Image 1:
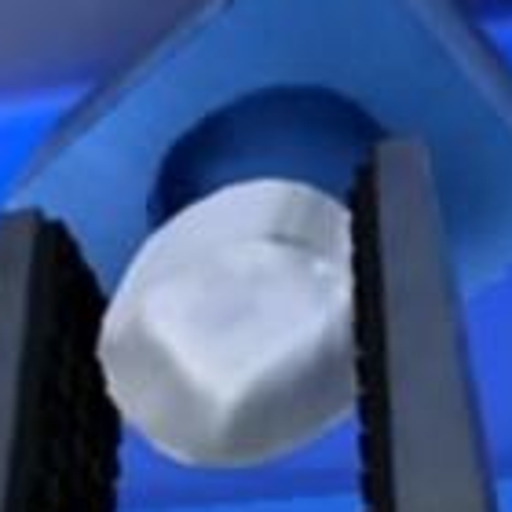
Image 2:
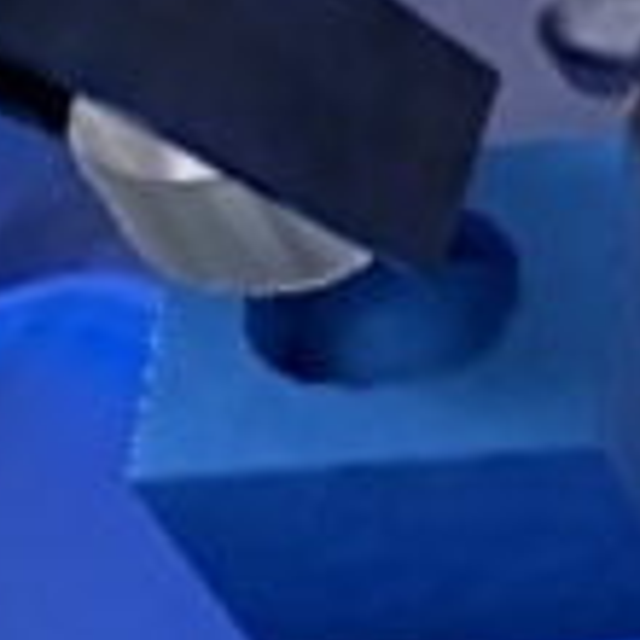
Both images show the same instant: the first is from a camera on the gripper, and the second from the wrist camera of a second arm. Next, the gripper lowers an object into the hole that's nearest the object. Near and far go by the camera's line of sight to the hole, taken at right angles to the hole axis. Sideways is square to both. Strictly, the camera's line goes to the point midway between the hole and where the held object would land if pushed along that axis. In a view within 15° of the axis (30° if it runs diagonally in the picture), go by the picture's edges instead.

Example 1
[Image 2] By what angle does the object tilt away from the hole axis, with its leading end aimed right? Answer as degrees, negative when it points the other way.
0.5
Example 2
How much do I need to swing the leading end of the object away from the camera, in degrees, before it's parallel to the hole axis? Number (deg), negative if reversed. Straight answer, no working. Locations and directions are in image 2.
0.8
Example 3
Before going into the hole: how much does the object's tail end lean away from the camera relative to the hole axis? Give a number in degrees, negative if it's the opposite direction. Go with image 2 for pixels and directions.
0.8
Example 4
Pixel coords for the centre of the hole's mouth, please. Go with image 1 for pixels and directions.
(276, 205)
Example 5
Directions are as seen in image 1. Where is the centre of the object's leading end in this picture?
(254, 294)
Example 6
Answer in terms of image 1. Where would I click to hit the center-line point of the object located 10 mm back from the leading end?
(242, 336)
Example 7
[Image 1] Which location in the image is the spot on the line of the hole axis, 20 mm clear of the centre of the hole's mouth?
(257, 276)
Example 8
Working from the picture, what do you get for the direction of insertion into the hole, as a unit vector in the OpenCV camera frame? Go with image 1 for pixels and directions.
[0.12, -0.43, 0.90]
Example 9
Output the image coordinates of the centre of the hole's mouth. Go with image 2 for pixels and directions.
(382, 293)
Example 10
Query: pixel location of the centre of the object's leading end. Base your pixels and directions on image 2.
(280, 208)
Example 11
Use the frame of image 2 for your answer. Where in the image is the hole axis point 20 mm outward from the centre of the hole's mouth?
(293, 144)
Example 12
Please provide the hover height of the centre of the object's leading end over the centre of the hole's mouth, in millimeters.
15 mm
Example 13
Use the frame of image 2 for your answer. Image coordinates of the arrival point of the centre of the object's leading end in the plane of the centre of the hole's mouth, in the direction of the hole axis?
(345, 315)
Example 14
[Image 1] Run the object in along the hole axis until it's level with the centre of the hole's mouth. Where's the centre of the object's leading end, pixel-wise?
(268, 241)
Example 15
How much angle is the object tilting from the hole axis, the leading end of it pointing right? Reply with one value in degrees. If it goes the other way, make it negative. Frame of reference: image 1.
0.8
